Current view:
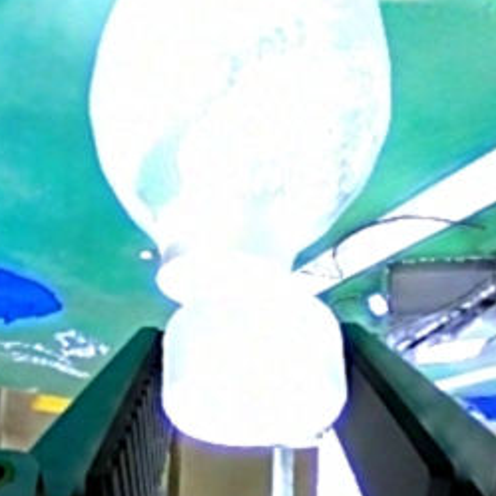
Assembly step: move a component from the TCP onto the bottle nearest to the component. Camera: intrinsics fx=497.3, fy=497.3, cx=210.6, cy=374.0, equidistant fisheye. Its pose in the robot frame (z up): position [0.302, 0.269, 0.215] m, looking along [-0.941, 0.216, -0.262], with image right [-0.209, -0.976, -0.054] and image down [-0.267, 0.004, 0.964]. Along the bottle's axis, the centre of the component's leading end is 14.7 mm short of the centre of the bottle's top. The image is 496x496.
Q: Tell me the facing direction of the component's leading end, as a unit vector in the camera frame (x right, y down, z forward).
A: [0.00, -0.88, 0.48]

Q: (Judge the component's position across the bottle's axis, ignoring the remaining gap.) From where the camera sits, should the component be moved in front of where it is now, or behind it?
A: behind

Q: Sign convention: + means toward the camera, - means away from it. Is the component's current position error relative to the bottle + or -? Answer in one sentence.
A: The error is +.

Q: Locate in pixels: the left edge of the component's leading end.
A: (164, 339)

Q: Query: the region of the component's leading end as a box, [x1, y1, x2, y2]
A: [164, 283, 339, 379]

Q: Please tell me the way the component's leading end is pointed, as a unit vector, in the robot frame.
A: [-0.22, 0.10, -0.97]

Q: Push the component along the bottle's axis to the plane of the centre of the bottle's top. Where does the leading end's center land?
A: (253, 274)

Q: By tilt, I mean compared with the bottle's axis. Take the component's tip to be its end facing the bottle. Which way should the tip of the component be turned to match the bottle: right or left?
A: Right

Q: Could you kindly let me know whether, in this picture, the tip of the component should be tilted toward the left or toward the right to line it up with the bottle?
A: The tip should be tilted toward the right.

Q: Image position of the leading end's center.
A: (251, 338)

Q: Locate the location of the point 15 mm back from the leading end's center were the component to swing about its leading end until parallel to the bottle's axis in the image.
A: (249, 410)

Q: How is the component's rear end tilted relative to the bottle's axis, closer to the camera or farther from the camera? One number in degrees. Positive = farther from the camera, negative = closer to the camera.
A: -13

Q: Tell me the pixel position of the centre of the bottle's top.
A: (224, 284)

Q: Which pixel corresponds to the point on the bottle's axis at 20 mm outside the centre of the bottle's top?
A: (220, 369)

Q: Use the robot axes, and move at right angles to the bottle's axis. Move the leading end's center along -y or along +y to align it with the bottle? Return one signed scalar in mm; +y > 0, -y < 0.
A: 7.3
